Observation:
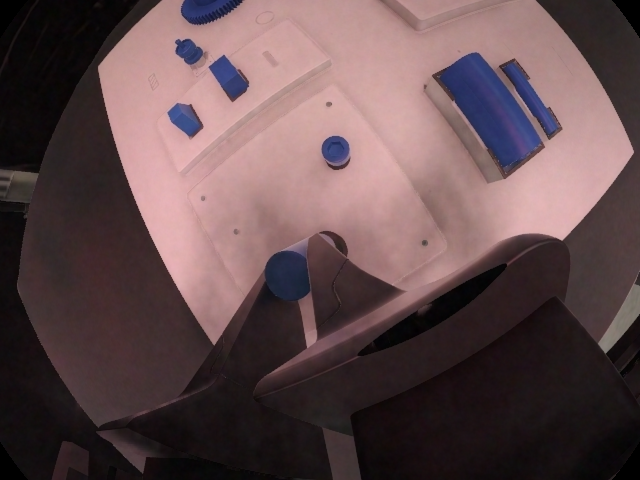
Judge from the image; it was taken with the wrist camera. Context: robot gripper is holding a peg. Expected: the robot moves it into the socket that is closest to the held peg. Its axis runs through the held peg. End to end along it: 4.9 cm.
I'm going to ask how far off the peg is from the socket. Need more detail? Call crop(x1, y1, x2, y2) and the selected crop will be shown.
crop(280, 190, 380, 290)
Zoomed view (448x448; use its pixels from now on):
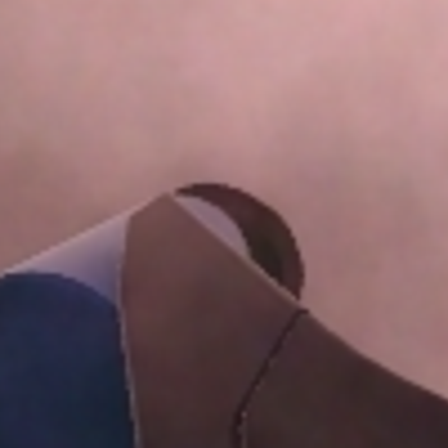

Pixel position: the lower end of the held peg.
(178, 268)

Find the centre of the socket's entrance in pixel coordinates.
(209, 278)

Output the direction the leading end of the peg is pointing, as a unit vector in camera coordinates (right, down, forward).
[0.20, -0.13, 0.97]

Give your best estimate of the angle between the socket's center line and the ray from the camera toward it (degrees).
10°

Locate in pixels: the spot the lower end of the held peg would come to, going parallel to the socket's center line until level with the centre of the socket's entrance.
(190, 259)

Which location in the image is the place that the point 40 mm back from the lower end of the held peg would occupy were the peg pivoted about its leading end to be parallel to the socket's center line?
(99, 327)

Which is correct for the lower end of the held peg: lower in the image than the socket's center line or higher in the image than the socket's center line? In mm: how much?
Higher, 2.2 mm

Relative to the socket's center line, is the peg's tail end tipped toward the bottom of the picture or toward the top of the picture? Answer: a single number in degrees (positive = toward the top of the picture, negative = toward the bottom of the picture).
-3

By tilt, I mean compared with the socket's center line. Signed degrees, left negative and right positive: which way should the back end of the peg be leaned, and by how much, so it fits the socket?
+3°

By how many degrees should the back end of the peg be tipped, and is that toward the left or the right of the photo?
3°, toward the right.
